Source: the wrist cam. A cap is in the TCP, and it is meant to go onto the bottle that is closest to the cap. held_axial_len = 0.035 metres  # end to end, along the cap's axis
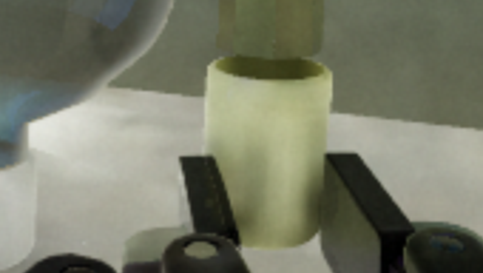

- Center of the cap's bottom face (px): (269, 66)
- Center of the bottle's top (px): (269, 49)
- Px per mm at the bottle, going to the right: 5.0
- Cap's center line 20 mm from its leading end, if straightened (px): (265, 161)
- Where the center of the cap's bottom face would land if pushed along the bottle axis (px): (270, 49)
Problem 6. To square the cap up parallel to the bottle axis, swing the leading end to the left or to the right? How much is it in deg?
0.2° right
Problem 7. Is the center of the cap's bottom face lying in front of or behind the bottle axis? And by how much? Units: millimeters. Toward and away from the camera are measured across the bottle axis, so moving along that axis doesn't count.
Unclear from this view: somewhere between 6.0 mm in front and 8.0 mm behind. A closer look or another angle would help.
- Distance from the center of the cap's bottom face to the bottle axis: 0.3 mm
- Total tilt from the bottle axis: 2.5°
